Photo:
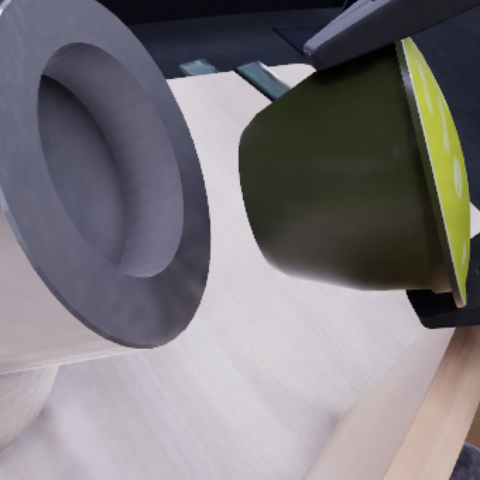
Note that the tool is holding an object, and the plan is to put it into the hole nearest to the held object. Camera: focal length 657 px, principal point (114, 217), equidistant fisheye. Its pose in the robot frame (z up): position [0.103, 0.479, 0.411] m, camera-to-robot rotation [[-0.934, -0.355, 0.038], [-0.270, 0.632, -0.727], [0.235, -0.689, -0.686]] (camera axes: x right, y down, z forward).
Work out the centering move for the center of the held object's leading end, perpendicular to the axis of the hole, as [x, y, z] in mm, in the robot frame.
[16.6, 6.6, 15.5]
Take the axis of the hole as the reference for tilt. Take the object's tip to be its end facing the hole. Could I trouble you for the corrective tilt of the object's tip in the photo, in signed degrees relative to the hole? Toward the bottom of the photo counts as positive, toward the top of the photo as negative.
+4°
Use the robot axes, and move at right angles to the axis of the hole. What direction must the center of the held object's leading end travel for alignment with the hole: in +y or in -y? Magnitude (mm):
7 mm +y
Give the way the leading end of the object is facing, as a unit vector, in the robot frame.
[0.73, -0.02, -0.69]
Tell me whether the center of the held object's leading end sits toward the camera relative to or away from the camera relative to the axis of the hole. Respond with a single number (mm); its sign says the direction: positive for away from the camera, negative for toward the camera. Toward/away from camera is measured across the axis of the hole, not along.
17
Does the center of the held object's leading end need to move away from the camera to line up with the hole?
No
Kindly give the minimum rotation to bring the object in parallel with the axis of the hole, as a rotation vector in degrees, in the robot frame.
[1, 4, 1]
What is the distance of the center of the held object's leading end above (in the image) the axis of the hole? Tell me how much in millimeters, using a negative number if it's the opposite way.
-16
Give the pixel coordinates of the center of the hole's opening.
(119, 156)
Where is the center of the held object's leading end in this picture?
(263, 199)
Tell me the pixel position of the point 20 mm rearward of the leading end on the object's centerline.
(361, 176)
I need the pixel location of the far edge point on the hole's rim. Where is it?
(171, 145)
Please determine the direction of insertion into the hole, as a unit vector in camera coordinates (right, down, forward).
[-0.81, 0.26, 0.53]
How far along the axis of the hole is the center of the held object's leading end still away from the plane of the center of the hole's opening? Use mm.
18 mm
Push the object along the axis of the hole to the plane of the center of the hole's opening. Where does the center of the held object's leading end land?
(185, 222)
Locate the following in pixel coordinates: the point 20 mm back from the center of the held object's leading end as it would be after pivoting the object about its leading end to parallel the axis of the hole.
(359, 169)
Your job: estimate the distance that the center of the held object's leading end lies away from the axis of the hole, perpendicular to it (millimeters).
24
